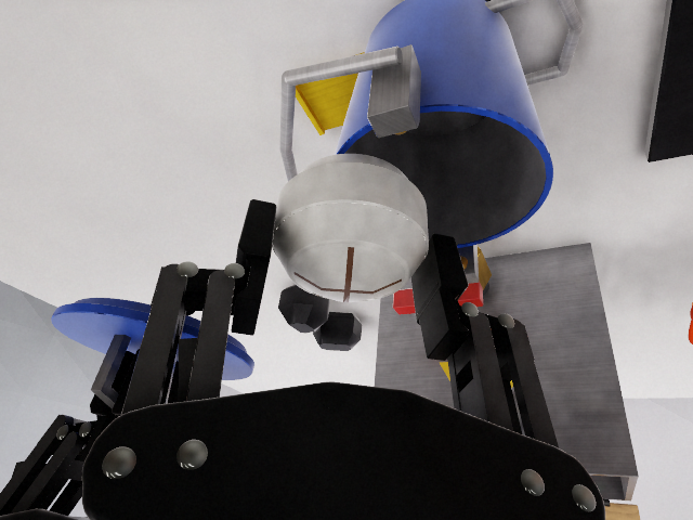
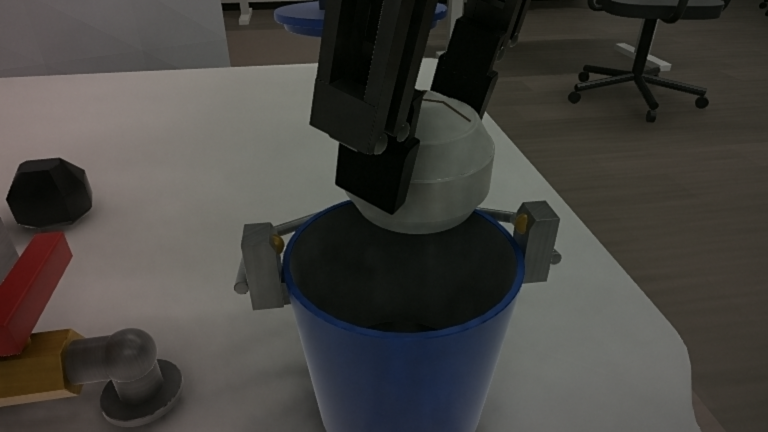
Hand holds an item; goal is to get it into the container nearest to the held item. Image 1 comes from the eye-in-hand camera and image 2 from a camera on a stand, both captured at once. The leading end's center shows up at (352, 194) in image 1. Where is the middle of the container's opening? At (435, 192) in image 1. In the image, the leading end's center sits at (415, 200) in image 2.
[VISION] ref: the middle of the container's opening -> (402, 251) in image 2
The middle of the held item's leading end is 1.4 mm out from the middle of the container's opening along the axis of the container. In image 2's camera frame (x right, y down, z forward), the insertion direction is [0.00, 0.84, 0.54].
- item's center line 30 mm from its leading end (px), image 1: (347, 278)
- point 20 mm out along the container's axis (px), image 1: (435, 247)
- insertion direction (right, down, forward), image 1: [0.10, -0.86, 0.51]
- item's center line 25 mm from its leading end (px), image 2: (417, 128)
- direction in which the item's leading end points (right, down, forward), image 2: [0.00, 0.81, 0.58]
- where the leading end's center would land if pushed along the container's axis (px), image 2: (414, 204)
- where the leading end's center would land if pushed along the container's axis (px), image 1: (352, 190)

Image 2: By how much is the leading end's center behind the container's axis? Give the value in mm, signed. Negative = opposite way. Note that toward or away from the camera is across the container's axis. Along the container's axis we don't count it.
25.3

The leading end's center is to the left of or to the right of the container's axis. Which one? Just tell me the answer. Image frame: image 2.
right

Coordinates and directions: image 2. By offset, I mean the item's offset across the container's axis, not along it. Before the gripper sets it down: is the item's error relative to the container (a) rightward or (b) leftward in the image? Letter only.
a

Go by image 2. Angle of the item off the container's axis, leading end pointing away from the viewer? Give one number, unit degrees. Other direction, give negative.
3

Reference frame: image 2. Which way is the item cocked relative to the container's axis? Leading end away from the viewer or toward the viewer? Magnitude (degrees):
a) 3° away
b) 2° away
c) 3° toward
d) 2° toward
a

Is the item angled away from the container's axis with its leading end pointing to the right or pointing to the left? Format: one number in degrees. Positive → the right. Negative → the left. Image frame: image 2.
0

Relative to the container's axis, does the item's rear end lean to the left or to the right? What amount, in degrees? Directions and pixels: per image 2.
0°
